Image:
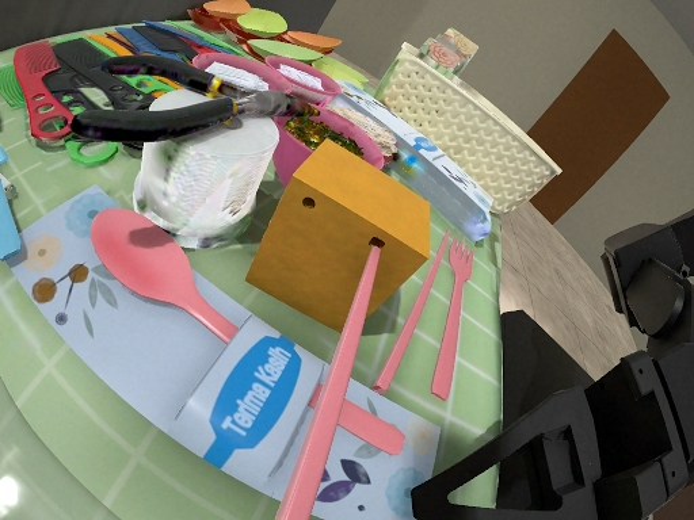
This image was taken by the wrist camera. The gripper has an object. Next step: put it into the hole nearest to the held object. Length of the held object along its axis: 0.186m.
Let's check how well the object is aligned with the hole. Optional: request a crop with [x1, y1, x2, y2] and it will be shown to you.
[290, 200, 430, 340]
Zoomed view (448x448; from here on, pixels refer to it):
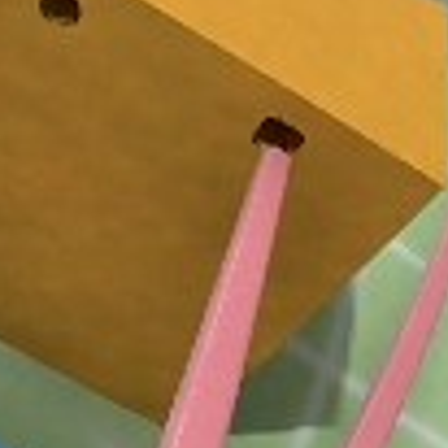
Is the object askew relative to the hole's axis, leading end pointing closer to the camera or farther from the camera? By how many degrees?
0.2° farther
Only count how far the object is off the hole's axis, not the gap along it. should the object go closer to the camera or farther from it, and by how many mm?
closer to the camera, 2.6 mm
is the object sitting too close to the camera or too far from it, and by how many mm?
too far from the camera, 2.6 mm
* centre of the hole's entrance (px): (278,138)
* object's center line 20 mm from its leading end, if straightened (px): (244,282)
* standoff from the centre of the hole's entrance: 0.3 mm
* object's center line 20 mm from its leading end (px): (239,280)
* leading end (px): (275,159)
